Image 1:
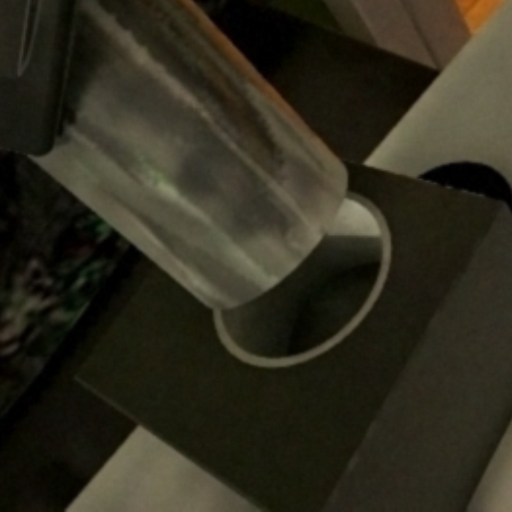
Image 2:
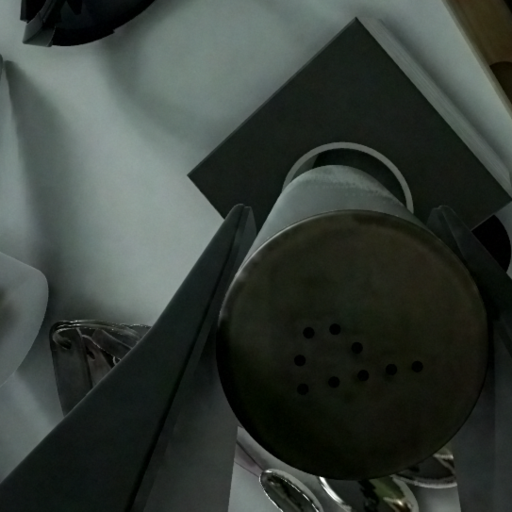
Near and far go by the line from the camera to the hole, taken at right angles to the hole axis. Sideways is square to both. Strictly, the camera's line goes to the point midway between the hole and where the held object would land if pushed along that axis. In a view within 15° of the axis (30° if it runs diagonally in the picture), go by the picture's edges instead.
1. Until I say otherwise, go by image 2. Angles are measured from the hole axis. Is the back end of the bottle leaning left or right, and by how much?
Right, 15°
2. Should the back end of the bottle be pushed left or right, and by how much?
Left, 15°
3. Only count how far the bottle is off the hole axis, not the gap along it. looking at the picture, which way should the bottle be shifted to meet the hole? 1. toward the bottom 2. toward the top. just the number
2
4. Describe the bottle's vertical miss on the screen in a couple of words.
Too far down
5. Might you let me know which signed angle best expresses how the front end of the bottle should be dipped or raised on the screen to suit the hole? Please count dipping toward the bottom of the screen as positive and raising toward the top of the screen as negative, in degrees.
-9°
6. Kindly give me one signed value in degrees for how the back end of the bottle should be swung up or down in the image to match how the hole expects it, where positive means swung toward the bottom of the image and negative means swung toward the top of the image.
+9°
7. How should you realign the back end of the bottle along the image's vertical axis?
Tilt it down
